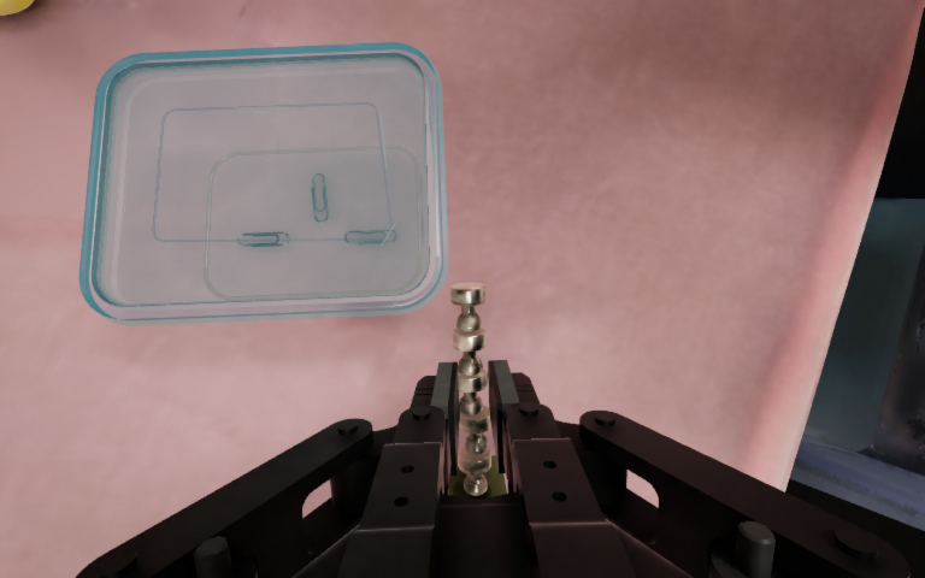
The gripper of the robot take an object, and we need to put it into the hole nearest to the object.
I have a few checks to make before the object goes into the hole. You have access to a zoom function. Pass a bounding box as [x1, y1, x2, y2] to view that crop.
[360, 380, 540, 560]
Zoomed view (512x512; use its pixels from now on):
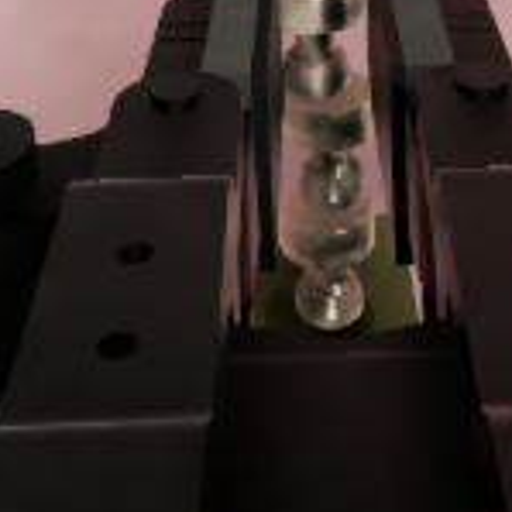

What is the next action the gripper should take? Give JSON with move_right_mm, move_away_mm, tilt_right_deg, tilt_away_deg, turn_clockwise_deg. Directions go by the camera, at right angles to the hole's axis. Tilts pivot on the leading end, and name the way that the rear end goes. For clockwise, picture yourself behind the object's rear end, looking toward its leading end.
{"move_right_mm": -1.8, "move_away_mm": -0.1, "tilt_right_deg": 0, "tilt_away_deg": -12, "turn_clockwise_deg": 0}
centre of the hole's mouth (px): [317, 321]
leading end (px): [330, 312]
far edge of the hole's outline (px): [316, 275]
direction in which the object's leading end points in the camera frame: [0.04, 0.98, 0.19]
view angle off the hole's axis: 41°
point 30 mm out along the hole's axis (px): [311, 150]
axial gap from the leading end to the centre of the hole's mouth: 2 mm
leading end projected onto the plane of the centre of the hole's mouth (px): [330, 320]
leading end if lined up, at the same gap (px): [317, 313]
